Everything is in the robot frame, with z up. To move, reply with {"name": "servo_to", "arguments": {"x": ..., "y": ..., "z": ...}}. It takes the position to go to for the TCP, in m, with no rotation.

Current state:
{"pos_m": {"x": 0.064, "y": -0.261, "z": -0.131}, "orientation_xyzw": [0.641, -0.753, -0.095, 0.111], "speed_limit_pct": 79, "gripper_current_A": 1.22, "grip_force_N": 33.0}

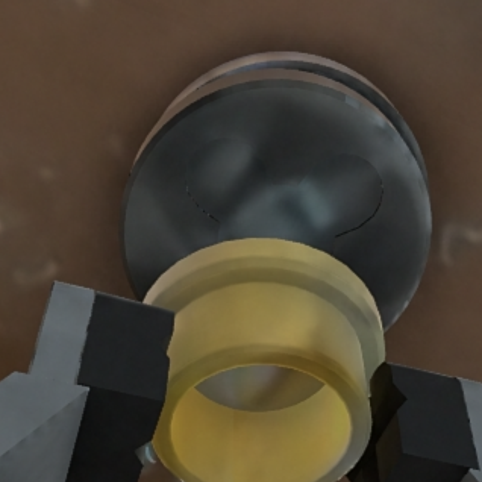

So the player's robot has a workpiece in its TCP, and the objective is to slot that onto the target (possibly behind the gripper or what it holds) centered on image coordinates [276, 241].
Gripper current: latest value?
1.22 A
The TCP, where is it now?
{"x": 0.064, "y": -0.261, "z": -0.131}
